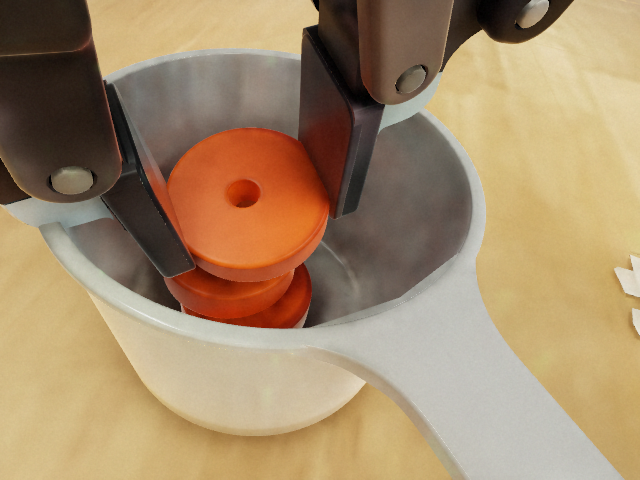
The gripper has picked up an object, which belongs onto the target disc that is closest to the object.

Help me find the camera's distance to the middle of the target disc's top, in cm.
11.8 cm
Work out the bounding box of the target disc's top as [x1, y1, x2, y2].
[158, 192, 298, 297]
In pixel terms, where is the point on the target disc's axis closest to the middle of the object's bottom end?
[230, 205]
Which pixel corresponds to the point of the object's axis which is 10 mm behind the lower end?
[248, 191]
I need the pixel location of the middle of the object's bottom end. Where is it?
[252, 212]
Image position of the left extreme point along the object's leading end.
[174, 212]
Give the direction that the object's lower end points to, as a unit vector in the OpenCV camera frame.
[-0.06, 0.41, 0.91]
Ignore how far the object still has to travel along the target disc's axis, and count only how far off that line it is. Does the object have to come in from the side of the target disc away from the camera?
No
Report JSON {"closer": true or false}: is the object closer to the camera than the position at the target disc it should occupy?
{"closer": true}
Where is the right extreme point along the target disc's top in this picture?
[299, 242]
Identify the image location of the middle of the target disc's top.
[230, 240]
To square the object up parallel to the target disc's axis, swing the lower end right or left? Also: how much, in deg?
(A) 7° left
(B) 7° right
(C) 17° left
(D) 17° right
A
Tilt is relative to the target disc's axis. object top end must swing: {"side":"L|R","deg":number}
{"side":"R","deg":7}
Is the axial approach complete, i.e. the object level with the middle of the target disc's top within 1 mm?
No
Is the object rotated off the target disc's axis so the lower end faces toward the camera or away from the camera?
Away
